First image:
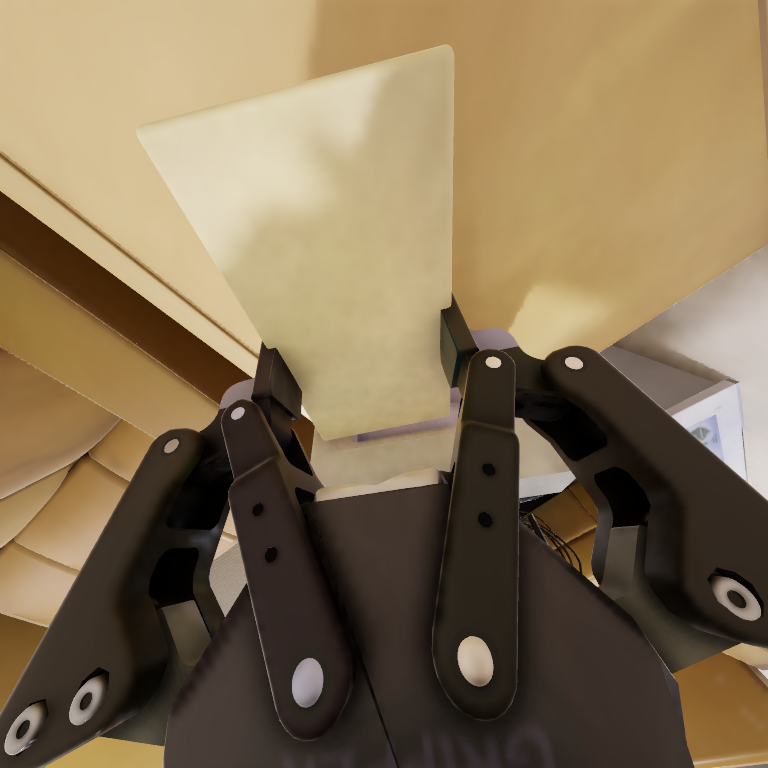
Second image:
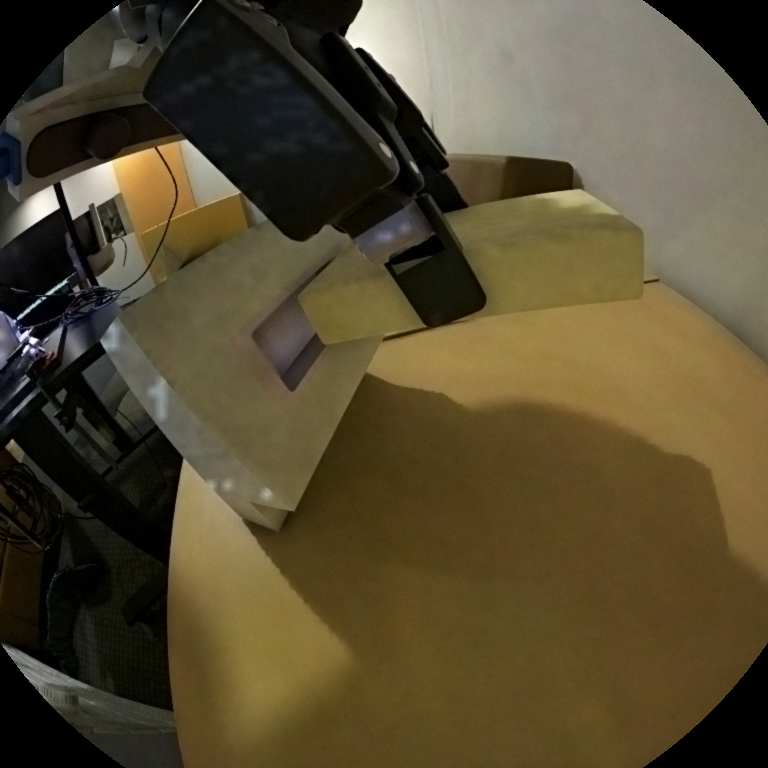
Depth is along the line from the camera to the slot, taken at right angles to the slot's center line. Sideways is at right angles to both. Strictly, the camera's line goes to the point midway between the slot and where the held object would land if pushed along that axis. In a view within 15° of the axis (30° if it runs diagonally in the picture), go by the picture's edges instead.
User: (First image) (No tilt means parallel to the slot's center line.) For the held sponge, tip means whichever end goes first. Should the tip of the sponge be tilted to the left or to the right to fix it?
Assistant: The tip should be tilted to the left.
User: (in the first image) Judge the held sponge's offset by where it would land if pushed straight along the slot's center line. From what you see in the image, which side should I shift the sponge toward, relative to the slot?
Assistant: The right
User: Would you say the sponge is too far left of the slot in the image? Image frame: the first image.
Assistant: Yes
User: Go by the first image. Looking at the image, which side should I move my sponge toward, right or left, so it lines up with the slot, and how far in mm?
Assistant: Right, 15.6 mm
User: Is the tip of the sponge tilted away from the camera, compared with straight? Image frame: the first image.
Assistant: No
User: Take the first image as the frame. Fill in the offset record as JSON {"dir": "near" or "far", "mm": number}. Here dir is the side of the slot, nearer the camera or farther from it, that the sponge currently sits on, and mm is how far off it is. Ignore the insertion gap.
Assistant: {"dir": "near", "mm": 4.5}
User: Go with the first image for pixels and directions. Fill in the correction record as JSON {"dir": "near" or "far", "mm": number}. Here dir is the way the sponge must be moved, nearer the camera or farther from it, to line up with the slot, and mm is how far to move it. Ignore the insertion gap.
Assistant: {"dir": "far", "mm": 4.5}
